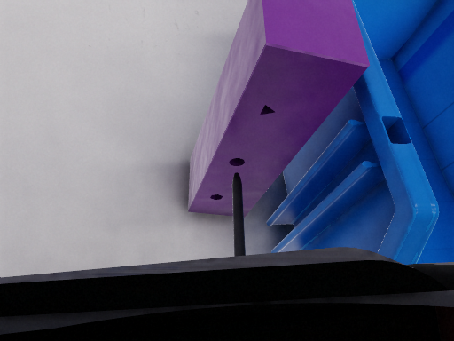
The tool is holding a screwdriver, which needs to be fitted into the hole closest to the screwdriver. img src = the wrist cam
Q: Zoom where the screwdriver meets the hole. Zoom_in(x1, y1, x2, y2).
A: zoom_in(170, 130, 300, 260)
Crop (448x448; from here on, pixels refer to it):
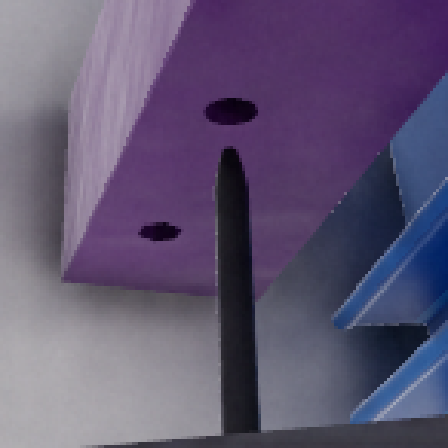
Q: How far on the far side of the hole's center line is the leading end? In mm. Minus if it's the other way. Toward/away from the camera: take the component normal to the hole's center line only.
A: -7
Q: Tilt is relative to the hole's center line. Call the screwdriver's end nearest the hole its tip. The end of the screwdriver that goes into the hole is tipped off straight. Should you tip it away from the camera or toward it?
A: toward
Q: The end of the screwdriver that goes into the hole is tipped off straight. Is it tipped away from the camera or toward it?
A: away
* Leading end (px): (229, 149)
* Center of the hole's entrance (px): (230, 111)
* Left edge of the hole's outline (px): (203, 112)
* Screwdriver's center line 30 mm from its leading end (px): (238, 368)
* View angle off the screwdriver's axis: 52°
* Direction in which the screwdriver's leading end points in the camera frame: [-0.02, -0.79, 0.62]
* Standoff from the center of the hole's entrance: 9 mm
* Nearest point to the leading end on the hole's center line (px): (232, 174)
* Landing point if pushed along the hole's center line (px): (227, 84)
